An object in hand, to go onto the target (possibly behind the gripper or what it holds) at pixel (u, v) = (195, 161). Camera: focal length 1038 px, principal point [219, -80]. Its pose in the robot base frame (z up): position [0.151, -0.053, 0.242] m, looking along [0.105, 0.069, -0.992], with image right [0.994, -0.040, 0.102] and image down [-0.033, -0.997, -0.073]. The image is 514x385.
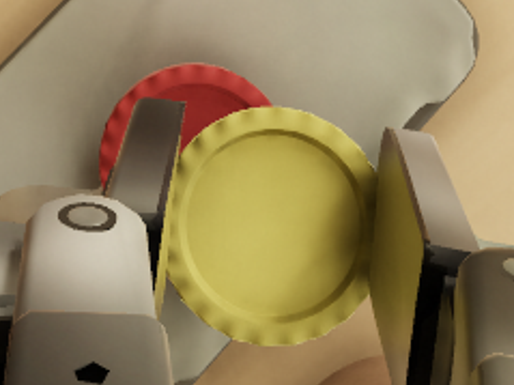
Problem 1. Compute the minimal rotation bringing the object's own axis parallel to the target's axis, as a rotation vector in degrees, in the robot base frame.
[6, 5, 0]
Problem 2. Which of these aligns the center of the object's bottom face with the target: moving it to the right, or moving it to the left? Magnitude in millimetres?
left, 8.9 mm
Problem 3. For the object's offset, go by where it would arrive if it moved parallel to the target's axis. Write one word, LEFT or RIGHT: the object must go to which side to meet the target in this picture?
LEFT
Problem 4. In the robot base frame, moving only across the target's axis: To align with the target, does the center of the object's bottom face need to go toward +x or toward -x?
-x
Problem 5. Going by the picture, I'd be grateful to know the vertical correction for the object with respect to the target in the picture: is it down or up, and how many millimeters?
Up, 4.5 mm
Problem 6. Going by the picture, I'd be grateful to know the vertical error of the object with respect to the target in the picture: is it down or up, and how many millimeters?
Down, 4.5 mm
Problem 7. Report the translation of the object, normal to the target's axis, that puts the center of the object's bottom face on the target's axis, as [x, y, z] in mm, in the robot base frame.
[-8.7, 4.8, 0.0]
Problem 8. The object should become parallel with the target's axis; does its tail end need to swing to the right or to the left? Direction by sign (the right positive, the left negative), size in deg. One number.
5
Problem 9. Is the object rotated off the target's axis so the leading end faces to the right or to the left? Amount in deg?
right, 5°
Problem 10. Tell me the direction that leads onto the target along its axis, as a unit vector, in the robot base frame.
[0.00, 0.00, -1.00]
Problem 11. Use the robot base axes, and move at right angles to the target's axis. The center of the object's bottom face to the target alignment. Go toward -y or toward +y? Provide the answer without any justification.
+y
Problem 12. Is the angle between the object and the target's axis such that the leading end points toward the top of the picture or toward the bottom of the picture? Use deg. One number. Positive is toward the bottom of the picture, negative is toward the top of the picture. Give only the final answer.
6
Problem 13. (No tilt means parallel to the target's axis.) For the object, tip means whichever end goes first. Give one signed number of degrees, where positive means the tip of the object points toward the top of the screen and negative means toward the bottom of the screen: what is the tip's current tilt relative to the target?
-6
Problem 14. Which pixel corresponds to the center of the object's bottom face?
[270, 220]
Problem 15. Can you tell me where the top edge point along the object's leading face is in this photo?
[269, 106]
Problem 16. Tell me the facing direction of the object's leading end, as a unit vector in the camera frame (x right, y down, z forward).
[-0.01, 0.17, 0.99]
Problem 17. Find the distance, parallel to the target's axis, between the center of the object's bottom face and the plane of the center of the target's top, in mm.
Can't tell exactly when looking along the axis: about 22 to 40 mm. A side view would help.
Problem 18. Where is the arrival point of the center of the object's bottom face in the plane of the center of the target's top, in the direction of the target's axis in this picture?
[248, 188]
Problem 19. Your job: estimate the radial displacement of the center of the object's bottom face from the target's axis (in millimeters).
9.9 mm
